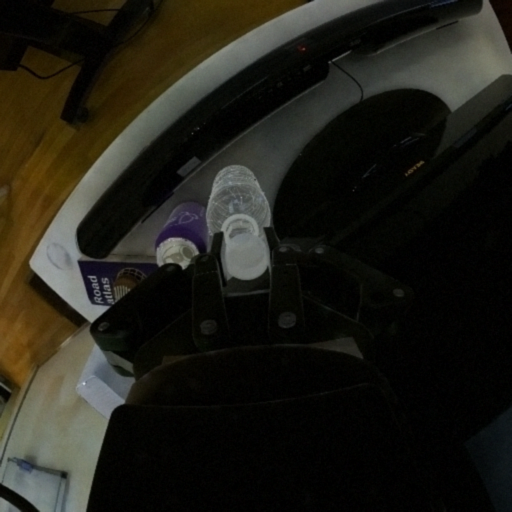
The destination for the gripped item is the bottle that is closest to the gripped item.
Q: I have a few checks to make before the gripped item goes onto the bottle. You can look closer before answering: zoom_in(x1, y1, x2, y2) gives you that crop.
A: zoom_in(190, 180, 290, 280)
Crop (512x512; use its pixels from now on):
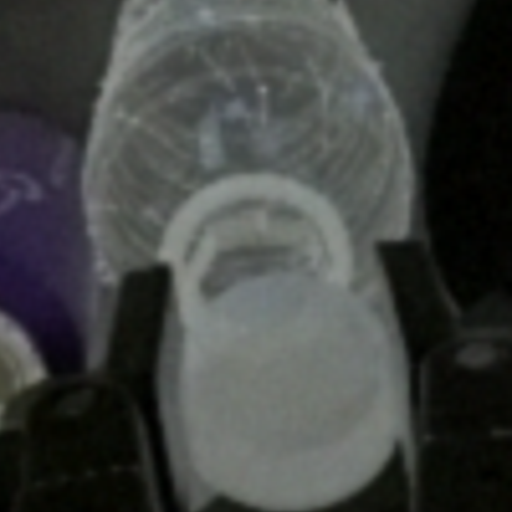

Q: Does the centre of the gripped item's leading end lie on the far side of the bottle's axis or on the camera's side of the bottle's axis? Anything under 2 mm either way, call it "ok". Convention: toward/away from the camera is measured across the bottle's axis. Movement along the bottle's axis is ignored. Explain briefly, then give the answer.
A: Leading end at [287, 371], bottle at [260, 299]
Gap along the axis ≈ 30.4 mm
Pushed straight on, it lands at [274, 277]
Its miss has a component of 19.7 px towards the camera
Scale that way ≈ 5.8 px/mm
Offset = 19.7 / 5.8 = 3.4 mm
So: camera's side

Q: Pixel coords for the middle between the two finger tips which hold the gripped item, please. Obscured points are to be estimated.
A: [280, 323]

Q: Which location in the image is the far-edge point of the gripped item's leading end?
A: [298, 464]

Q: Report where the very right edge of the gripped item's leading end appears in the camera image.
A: [395, 360]

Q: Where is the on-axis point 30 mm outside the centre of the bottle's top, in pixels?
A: [271, 394]

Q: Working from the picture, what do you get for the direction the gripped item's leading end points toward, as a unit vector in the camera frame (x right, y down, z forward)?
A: [-0.06, -0.46, 0.89]

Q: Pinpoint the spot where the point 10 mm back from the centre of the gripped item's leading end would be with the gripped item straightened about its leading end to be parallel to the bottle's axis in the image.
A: [292, 409]
